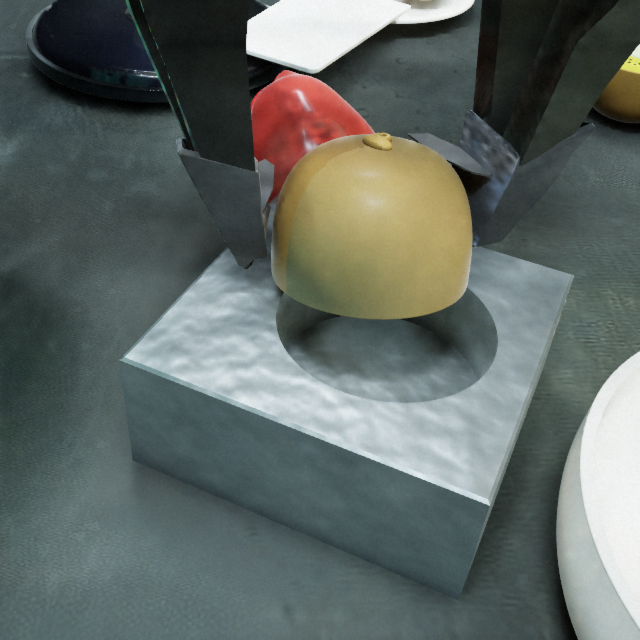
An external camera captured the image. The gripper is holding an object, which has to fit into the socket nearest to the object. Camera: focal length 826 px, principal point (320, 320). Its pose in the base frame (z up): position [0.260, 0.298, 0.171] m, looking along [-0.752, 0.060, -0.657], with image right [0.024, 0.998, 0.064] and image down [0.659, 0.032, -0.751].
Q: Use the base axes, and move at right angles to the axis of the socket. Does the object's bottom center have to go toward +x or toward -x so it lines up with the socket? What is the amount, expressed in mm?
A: 9.3 mm +x

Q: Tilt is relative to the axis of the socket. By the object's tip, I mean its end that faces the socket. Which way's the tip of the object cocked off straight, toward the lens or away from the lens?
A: Toward

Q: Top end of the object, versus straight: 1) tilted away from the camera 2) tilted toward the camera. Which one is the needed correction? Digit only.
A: 2

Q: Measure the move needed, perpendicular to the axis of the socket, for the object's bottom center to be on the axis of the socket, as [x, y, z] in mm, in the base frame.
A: [9.3, 4.2, 0.0]

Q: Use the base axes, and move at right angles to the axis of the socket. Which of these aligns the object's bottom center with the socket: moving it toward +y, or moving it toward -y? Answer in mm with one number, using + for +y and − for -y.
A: 4.2

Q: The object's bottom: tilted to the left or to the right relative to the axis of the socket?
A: right

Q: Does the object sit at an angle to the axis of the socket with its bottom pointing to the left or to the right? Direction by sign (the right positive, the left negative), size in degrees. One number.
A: 4

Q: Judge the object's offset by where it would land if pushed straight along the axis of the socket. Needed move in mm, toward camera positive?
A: 8.5 mm

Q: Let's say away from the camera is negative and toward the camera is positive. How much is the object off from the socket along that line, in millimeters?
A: -8.5 mm

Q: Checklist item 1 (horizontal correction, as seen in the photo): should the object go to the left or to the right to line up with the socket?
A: Right

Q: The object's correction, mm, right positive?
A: 5.7 mm

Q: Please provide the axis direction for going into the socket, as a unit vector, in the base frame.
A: [0.00, 0.00, -1.00]
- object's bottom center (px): (369, 274)
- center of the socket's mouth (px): (387, 321)
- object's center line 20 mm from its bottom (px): (375, 194)
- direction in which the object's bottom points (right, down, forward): [-0.03, 0.87, 0.50]
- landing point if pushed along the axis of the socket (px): (367, 295)
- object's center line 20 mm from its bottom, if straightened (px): (379, 203)
